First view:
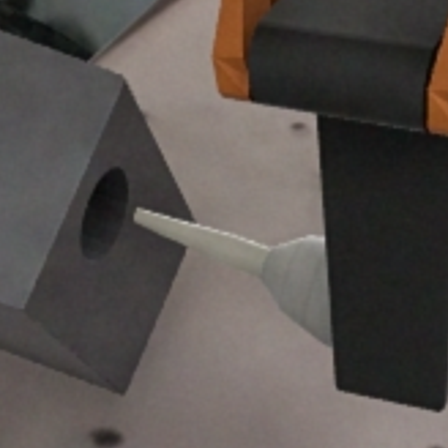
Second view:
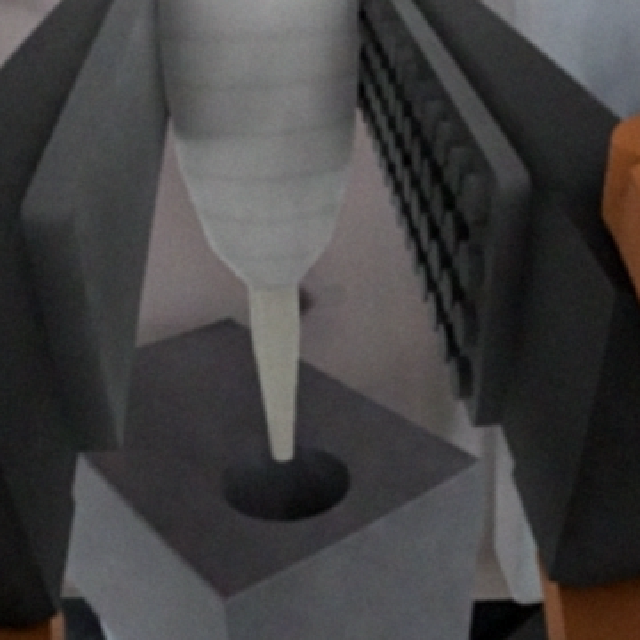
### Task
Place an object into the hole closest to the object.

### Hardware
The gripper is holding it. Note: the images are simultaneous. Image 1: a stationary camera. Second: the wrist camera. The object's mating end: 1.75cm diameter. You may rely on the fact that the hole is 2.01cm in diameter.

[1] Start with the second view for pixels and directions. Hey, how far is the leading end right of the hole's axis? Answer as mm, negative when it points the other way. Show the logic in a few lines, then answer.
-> Leading end at [282, 455], hole at [285, 481]
Gap along the axis ≈ 6.8 mm
Pushed straight in, it lands at [285, 492]
Its miss has a component of 0.7 px left
Scale that way ≈ 6.65 px/mm
Offset = 0.7 / 6.65 = 0.1 mm
Final answer: -0.1

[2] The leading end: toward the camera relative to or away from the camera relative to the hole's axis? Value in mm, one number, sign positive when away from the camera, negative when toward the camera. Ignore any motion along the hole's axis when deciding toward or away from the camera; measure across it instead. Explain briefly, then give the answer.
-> The second view: leading end at [282, 455], hole at [285, 481]
The first view: leading end at [136, 215], hole at [105, 216]
Let g be the gap along the axis, d the offset away from the second view's camera, and s the offset to the right in the second view
s ≈ -0.1 mm
In the second view it looks 3.7 mm out along the axis: 0.81 g + 0.59 d = 3.7
In the first view it looks -2.4 mm across the axis (down is positive): 0.77 d + 0.64 s = -2.4
Solving: g = 6.8 mm, d = -3.0 mm
Final answer: -3.0
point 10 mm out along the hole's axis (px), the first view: [150, 233]
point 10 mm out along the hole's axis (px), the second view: [282, 427]
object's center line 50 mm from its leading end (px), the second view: [264, 117]
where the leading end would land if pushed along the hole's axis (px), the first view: [105, 203]
